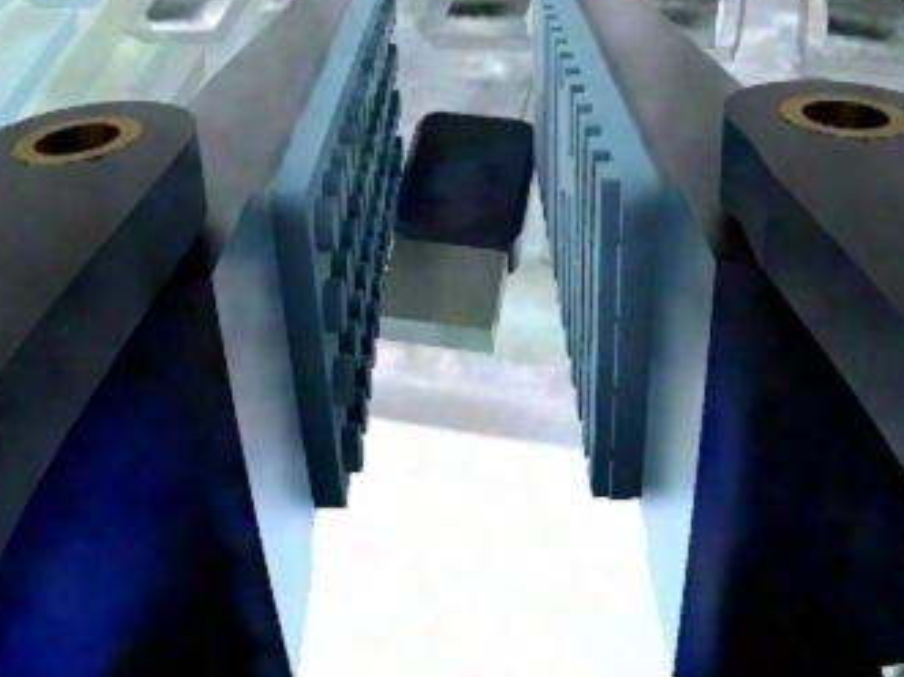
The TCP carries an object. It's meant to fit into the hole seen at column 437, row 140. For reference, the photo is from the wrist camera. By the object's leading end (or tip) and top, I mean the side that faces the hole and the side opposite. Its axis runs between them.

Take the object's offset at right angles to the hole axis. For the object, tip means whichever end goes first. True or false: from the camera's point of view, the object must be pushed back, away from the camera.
True
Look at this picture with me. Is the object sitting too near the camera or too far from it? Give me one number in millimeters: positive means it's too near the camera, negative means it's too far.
+22.6 mm
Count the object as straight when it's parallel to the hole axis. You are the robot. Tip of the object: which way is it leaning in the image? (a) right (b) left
b
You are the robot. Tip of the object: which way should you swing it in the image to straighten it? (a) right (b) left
a
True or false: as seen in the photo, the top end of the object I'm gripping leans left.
False
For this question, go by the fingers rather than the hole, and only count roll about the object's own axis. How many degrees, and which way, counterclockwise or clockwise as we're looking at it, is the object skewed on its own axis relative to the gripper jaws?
11 degrees clockwise
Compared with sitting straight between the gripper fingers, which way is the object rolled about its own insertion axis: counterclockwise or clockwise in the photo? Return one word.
clockwise
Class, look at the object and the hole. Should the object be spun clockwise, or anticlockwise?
clockwise
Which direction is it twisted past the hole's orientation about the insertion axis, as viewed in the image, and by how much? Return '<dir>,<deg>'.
counterclockwise,5
